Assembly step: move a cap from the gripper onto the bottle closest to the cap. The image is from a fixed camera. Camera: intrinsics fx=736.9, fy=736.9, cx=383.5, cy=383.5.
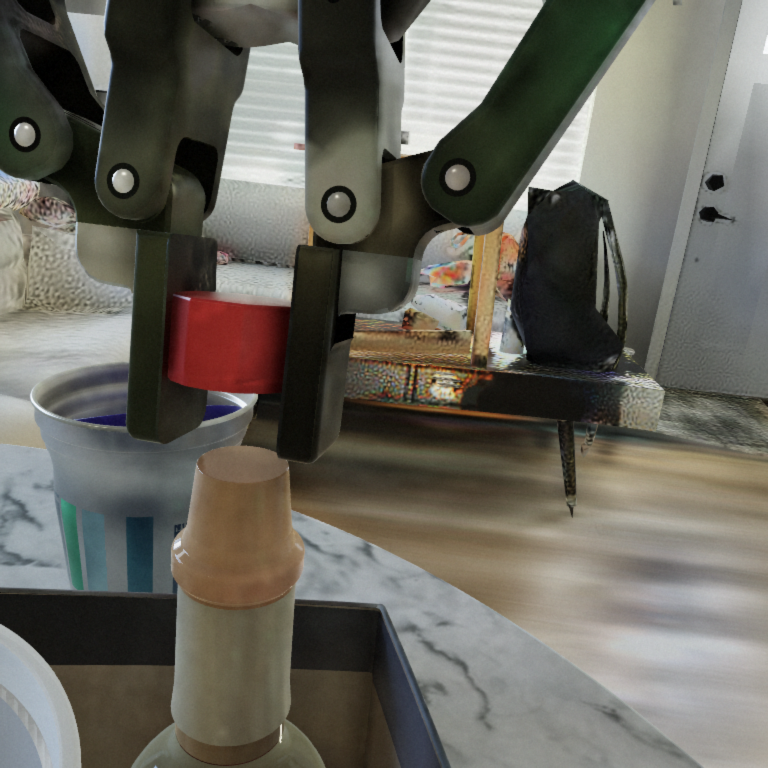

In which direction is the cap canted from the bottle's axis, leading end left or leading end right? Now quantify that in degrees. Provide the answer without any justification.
left, 2°
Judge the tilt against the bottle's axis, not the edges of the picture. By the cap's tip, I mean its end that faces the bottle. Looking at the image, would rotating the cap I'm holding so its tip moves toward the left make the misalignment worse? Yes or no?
Yes
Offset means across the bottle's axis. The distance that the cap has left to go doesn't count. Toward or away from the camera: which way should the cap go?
Away from the camera
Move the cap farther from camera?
Yes
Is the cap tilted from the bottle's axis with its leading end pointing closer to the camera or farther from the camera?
closer
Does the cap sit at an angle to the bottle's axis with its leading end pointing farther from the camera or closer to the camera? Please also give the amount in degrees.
closer, 8°
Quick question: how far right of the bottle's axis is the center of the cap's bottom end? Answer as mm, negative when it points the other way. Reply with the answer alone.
-2.4
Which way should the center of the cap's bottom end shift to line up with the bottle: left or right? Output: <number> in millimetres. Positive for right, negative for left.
2.4
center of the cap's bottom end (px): x=234, y=380
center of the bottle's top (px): x=243, y=463
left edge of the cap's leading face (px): x=166, y=374
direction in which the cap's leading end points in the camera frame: [-0.12, 0.98, 0.17]
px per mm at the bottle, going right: 5.3
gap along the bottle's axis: 17.3 mm
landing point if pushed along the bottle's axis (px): x=230, y=466
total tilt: 8°
